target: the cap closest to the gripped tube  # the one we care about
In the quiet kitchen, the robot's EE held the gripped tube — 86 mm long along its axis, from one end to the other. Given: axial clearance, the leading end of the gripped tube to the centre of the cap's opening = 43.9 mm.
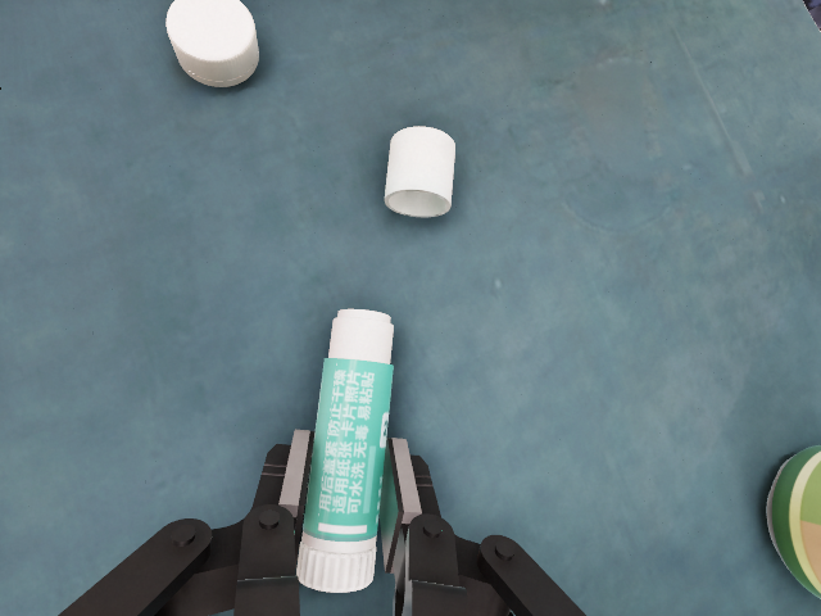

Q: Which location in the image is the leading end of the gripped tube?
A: (364, 314)

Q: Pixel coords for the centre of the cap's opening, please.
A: (417, 204)

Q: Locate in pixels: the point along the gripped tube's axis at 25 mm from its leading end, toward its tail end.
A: (356, 385)

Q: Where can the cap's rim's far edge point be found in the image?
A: (415, 215)

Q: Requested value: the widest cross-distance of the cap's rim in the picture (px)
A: 58

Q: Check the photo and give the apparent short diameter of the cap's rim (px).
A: 24

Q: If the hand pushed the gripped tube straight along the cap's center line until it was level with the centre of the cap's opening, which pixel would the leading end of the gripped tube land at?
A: (377, 198)

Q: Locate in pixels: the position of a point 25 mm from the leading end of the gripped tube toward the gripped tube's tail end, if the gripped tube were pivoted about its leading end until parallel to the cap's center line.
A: (356, 385)

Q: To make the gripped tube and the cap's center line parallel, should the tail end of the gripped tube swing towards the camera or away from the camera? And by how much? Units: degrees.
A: 0°

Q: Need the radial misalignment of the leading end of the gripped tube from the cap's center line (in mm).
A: 15.0
